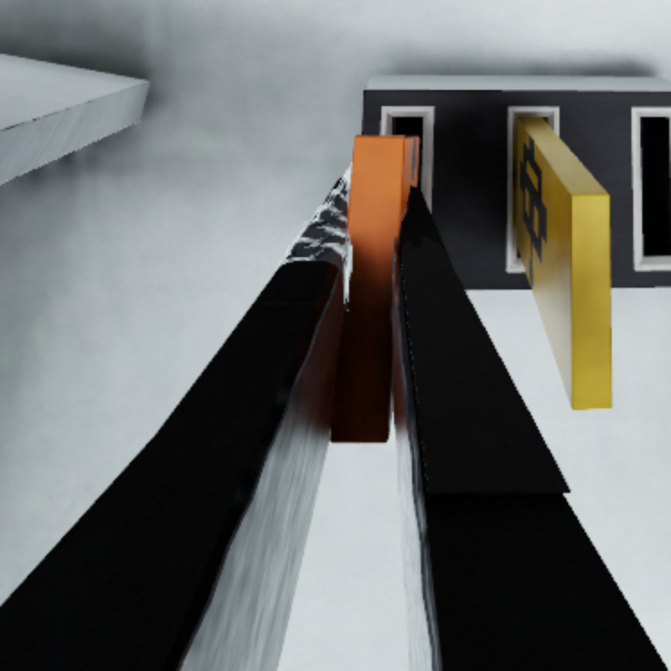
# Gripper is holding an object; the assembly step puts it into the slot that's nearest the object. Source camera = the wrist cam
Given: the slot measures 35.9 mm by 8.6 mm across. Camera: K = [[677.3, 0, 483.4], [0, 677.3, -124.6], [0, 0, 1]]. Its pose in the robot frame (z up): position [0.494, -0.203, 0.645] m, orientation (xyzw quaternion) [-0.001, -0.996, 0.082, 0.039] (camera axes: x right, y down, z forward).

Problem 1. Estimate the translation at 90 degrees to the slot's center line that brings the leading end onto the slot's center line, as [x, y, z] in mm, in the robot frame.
[-0.5, -3.0, 0.0]
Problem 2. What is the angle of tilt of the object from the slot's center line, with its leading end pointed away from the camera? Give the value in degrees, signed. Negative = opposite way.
11.5
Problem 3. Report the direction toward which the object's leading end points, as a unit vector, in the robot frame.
[-0.01, 0.20, -0.98]
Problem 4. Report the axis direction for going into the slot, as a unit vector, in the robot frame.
[0.00, 0.00, -1.00]
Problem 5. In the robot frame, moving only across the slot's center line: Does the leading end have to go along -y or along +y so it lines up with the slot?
-y
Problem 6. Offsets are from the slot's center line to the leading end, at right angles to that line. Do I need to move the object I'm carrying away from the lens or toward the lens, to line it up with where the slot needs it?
I need to move it toward the lens.
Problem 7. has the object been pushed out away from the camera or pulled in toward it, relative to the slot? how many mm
pushed out away from the camera, 3.1 mm
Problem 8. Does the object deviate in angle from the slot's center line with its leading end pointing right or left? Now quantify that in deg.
1.8° right
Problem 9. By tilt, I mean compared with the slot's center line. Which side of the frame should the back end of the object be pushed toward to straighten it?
Right
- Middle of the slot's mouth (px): [405, 188]
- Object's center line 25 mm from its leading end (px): [397, 219]
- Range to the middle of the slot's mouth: 19.7 cm
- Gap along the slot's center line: 6.1 mm
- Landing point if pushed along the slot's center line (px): [403, 200]
